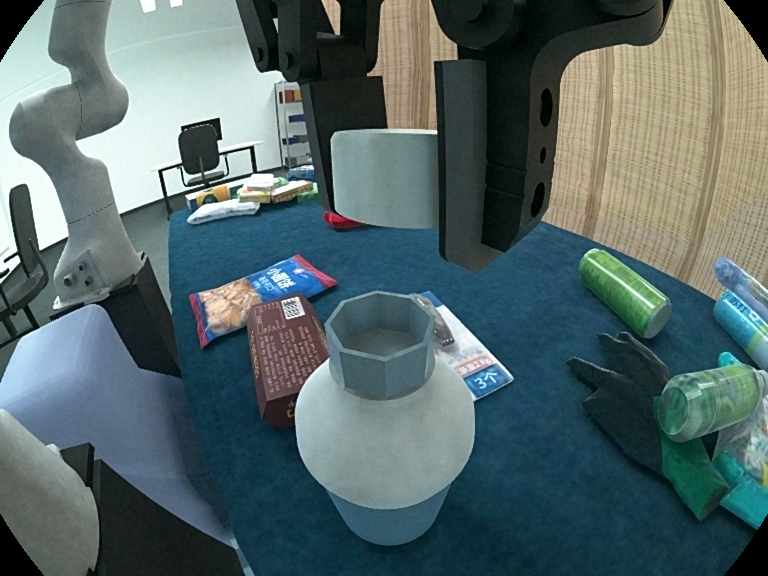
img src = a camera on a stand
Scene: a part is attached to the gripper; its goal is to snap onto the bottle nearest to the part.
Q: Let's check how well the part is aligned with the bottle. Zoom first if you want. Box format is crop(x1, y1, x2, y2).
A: crop(180, 60, 550, 430)
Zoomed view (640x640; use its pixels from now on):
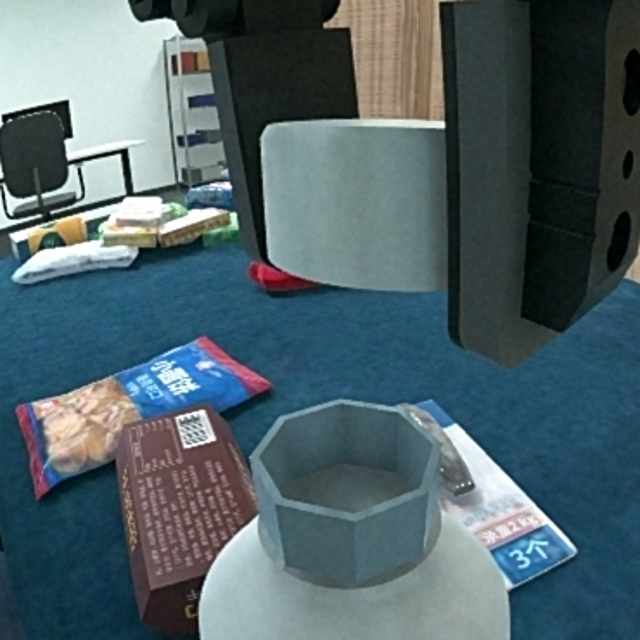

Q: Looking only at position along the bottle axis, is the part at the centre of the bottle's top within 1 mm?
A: no

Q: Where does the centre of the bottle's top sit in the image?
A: (347, 451)

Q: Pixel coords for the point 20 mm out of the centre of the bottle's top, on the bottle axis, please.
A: (343, 335)

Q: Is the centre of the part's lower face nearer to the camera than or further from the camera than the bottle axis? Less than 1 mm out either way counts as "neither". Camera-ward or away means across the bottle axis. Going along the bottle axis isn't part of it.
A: further

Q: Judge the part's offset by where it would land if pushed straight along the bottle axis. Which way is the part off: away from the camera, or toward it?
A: away

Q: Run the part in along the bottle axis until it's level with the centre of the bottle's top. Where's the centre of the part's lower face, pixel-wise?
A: (394, 426)

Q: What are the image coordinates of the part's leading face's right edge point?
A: (523, 252)

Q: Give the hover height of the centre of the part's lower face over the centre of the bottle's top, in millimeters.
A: 30.4 mm

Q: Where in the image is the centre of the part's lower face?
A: (398, 247)

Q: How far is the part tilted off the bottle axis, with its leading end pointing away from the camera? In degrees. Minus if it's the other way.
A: -1

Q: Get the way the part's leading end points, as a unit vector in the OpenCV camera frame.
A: [0.00, 0.86, 0.52]

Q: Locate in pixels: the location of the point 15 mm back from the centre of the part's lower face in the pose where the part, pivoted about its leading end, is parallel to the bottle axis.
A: (398, 140)

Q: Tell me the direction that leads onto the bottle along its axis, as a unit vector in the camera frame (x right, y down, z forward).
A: [0.02, 0.85, 0.53]

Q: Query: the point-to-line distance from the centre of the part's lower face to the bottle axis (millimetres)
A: 10.0 mm
